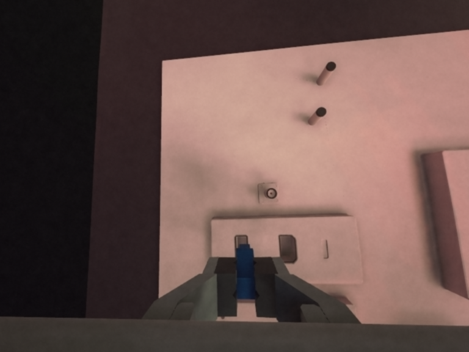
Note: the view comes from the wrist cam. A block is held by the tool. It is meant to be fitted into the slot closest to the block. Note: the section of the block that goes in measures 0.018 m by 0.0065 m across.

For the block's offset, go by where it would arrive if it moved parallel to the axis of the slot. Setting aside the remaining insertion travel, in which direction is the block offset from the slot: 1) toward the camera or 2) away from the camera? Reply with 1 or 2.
1

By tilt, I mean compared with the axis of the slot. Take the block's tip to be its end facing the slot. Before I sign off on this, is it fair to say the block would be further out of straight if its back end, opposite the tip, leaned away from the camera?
Yes

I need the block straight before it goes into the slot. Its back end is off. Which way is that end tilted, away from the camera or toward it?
Away from the camera.

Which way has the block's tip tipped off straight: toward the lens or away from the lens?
Toward the lens, by 4°.

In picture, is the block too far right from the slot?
Yes

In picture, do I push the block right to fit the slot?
No
